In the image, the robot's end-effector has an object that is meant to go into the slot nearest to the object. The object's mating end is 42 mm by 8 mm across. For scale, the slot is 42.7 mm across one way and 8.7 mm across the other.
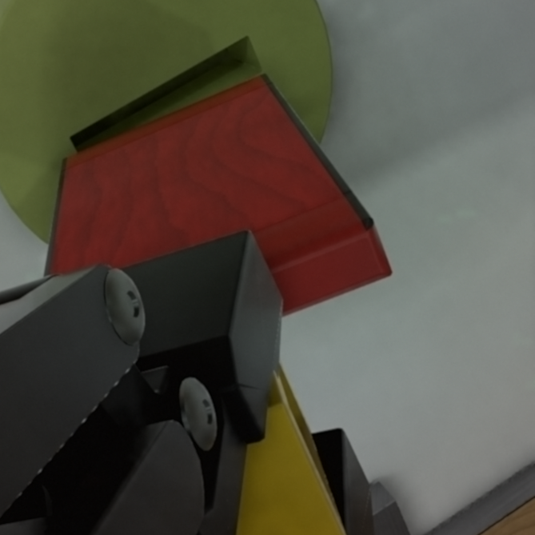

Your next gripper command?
Swing the object's rear end 16° to the right and 3° toward the top of the picture, pivoting on its leading end. Shift the object 4.1 mm to the right and 2.9 mm toward the top of the picture. Then push it straight in.

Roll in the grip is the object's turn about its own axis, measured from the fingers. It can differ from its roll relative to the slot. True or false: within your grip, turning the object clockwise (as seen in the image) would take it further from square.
True
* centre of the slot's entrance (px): (168, 103)
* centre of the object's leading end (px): (169, 133)
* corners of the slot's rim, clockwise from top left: (68, 137), (248, 34), (262, 71), (87, 172)
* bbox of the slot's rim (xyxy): [68, 34, 262, 172]
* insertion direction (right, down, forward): [-0.30, -0.28, 0.91]
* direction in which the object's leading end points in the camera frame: [-0.02, -0.34, 0.94]
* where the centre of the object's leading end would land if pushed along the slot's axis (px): (149, 118)
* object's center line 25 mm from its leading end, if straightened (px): (222, 172)
